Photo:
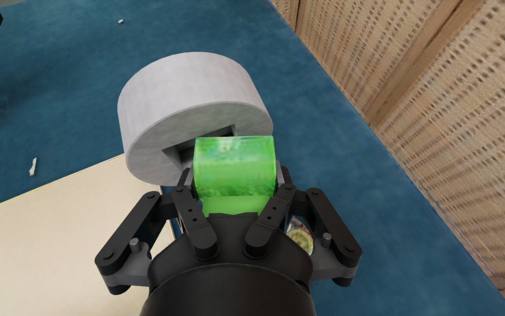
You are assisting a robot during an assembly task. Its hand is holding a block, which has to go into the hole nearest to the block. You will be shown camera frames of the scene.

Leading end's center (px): [236, 156]
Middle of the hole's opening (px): [207, 152]
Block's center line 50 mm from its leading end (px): [236, 209]
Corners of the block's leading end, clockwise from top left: [195, 136], [273, 134], [268, 172], [206, 173]
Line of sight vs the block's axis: 56°
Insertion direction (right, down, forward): [-0.36, -0.84, 0.40]
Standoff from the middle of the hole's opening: 15.6 mm
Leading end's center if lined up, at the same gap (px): [211, 167]
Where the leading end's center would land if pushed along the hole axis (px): [230, 142]

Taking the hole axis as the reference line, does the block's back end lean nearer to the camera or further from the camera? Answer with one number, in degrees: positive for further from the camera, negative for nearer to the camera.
-9

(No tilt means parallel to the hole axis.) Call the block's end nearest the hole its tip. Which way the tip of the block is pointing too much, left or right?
It points too much to the right.

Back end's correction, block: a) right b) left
a

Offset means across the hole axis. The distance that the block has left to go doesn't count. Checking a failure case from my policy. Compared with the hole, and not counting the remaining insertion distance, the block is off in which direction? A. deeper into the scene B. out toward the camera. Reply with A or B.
B

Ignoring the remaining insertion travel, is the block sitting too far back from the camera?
No.

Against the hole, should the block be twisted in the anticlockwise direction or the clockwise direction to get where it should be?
anticlockwise

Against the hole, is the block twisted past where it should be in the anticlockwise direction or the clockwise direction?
clockwise
